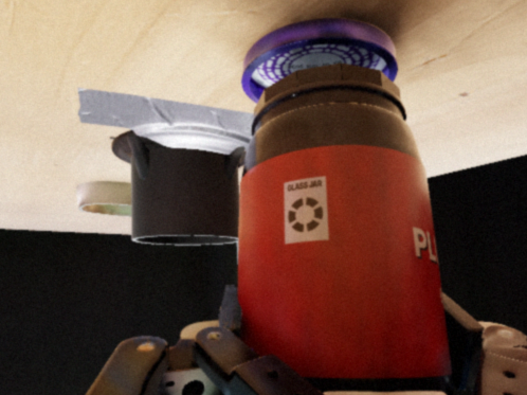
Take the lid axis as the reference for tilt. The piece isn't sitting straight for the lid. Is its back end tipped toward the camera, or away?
Toward
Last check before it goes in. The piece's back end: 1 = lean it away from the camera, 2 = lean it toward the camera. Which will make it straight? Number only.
1
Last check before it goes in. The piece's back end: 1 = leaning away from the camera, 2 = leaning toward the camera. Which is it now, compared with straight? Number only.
2
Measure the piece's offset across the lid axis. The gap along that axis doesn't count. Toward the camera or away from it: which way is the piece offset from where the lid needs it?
Toward
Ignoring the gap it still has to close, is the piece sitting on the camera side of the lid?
Yes
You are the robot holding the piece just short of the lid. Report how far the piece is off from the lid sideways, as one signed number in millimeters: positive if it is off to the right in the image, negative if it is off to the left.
+2.9 mm
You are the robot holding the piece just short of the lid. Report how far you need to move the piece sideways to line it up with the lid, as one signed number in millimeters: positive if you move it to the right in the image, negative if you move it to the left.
-2.9 mm
